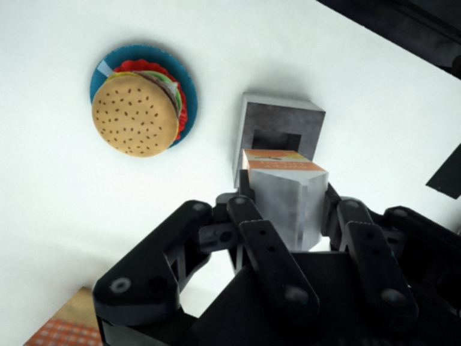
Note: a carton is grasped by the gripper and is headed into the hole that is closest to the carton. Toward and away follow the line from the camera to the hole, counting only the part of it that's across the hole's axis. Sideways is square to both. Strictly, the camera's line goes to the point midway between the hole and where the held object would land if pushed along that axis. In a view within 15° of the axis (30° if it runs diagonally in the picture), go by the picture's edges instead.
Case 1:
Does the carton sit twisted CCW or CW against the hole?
It sits twisted 5° CCW.
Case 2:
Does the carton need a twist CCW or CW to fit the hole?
It needs a 5° twist CW.
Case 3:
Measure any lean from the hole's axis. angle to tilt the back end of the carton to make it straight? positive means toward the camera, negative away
-13°
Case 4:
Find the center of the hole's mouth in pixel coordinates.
(273, 153)
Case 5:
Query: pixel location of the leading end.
(267, 173)
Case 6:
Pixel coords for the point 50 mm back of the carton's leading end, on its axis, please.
(278, 190)
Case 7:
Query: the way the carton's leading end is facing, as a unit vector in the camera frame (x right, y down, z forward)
[0.00, -0.21, 0.98]
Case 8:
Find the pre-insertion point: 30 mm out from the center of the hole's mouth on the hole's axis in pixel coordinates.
(280, 167)
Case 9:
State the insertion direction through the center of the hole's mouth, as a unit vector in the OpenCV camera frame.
[-0.04, -0.43, 0.90]
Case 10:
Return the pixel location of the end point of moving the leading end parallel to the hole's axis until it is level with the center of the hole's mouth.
(261, 157)
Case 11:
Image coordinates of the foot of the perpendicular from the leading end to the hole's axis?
(281, 168)
